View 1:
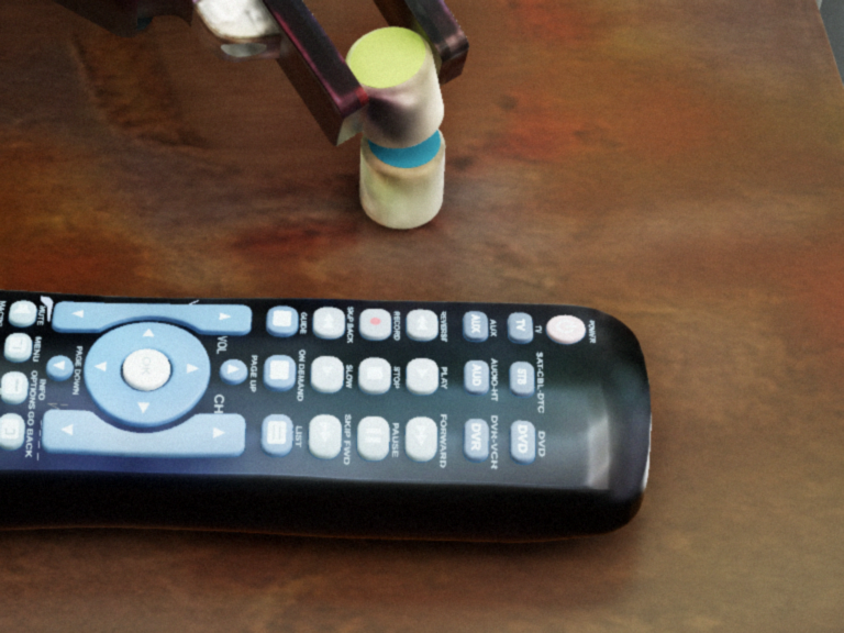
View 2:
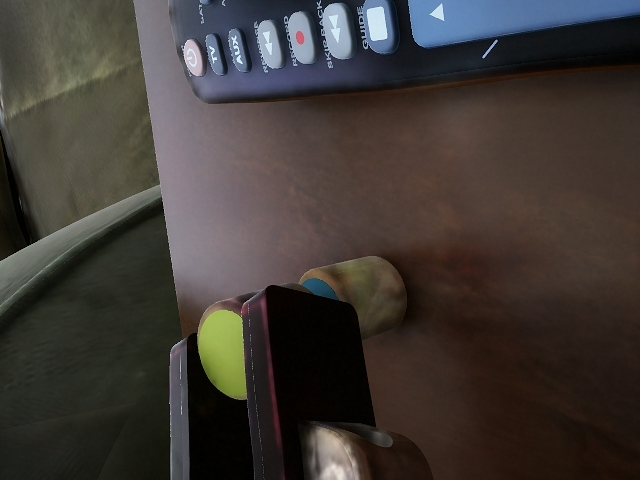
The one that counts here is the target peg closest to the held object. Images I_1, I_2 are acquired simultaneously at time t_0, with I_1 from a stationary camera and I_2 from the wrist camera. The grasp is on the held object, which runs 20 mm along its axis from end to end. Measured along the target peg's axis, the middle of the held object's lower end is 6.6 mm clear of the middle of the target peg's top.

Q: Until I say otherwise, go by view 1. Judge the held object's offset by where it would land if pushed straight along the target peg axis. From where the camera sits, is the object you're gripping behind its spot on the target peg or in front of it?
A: Behind

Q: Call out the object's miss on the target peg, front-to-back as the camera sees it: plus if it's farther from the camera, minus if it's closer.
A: +2 mm

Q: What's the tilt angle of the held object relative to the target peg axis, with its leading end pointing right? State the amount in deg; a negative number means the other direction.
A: 10

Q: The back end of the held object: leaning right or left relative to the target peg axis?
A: left

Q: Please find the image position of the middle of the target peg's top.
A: [403, 142]

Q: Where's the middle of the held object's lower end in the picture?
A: [401, 116]

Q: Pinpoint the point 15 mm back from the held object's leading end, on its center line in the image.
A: [390, 71]

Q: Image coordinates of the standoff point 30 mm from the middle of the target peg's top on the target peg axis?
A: [406, 48]

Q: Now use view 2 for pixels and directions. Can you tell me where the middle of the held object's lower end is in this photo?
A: [297, 325]

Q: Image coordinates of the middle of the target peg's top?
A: [319, 310]

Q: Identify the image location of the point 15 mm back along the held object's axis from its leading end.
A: [245, 345]

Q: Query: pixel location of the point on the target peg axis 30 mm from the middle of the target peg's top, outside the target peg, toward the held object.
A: [195, 346]

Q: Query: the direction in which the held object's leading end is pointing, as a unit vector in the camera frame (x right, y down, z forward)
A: [0.62, -0.13, 0.77]

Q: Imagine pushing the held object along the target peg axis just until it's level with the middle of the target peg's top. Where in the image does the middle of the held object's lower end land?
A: [320, 318]

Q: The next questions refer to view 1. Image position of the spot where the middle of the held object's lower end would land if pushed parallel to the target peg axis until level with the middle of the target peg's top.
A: [400, 136]

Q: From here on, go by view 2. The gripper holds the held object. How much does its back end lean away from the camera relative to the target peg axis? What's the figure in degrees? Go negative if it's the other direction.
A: -10

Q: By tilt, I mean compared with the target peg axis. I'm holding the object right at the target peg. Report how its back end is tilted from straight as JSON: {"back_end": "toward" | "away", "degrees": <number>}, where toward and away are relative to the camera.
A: {"back_end": "toward", "degrees": 10}
